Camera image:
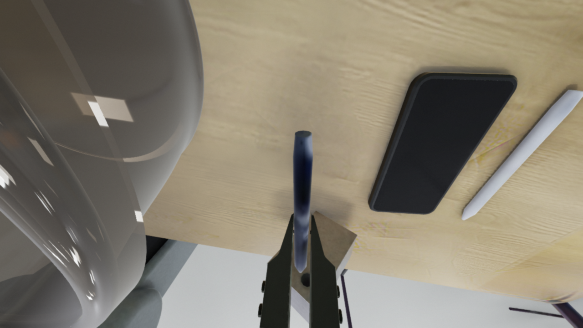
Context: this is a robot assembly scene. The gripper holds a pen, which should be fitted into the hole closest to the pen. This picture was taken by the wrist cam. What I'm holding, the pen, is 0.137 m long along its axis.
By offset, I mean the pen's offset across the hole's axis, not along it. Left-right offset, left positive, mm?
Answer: 6.9 mm

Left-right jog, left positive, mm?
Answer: -6.9 mm

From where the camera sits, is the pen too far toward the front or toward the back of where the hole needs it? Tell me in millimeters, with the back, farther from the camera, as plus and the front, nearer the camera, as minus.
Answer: -2.4 mm

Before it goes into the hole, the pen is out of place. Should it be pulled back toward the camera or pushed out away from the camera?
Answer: Pushed out

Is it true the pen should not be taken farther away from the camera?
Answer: No
